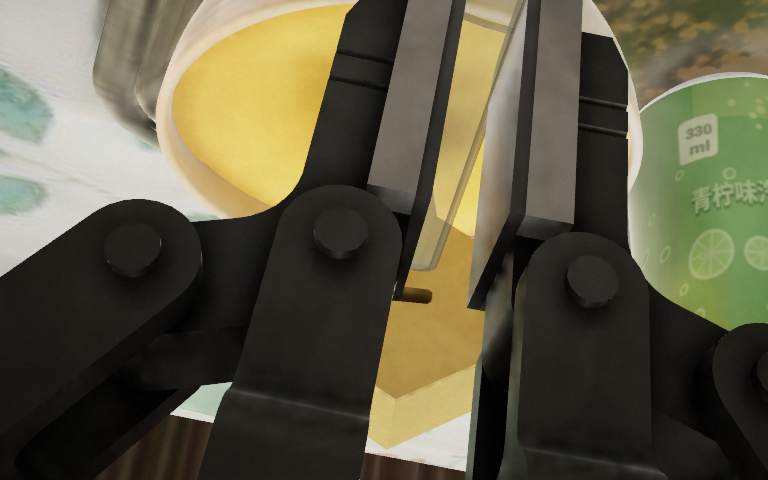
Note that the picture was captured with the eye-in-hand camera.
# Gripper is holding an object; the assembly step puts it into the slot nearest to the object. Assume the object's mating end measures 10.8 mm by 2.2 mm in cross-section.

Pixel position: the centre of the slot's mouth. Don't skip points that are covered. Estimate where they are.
(403, 294)

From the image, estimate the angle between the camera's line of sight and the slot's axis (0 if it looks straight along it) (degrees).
26

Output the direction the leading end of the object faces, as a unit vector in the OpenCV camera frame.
[-0.12, 0.46, 0.88]

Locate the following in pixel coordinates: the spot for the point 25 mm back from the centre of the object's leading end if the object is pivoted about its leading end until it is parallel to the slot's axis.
(417, 200)

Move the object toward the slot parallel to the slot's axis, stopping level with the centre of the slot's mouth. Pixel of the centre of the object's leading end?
(402, 300)

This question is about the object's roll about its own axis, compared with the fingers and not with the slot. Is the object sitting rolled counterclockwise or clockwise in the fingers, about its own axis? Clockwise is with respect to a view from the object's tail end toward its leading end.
Clockwise

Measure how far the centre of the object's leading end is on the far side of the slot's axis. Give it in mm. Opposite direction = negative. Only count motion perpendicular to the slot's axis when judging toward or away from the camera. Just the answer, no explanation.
-1.6

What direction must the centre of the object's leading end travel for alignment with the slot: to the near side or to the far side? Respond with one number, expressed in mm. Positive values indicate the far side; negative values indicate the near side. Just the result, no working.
1.6

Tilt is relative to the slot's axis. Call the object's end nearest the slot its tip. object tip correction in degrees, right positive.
4

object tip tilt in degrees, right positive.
-4

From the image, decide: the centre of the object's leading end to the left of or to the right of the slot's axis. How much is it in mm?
0.2 mm left

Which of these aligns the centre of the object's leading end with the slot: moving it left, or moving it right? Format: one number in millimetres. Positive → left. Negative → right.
-0.2

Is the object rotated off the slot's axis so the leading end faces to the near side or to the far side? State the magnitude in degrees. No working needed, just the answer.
1 degree to the far side

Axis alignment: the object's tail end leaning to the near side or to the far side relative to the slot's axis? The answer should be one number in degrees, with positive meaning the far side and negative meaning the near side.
-1

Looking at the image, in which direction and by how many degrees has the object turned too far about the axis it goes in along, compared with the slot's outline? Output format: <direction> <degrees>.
clockwise 12
